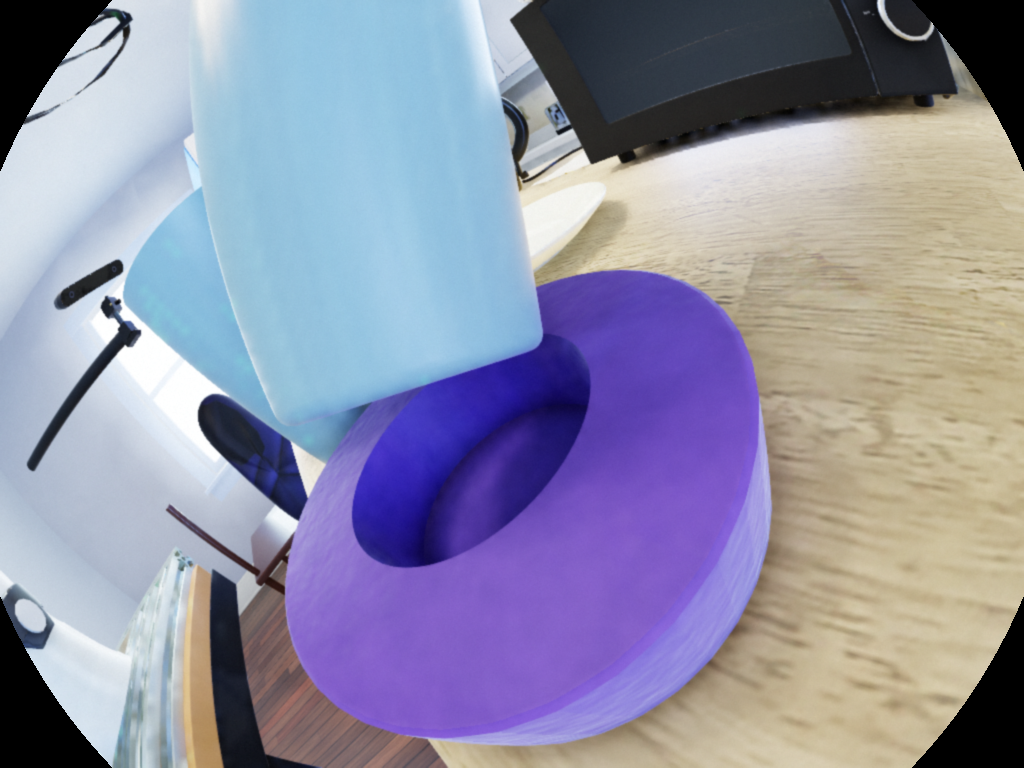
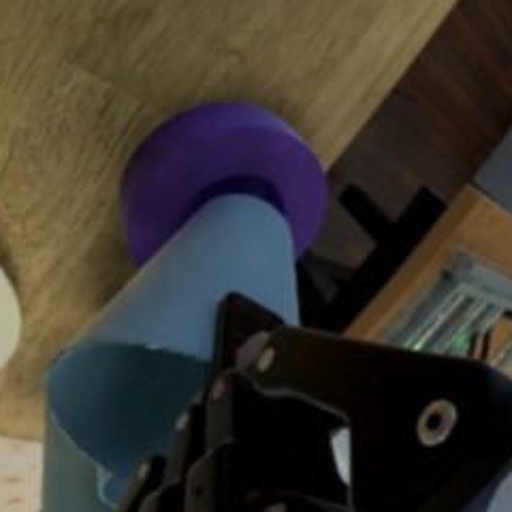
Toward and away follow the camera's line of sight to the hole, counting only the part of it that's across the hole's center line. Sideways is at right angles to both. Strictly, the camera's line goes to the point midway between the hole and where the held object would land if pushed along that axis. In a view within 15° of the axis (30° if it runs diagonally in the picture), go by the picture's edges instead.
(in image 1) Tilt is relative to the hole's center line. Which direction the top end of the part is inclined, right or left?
It is inclined to the right.
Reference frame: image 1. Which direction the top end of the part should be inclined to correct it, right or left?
It should be inclined to the left.
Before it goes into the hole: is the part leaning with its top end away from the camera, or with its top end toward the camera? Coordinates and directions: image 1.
away
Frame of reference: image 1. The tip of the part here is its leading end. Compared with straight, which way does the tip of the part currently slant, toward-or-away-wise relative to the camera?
Toward the camera
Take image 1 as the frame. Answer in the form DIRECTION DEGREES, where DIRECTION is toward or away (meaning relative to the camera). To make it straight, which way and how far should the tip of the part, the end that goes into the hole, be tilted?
away 19
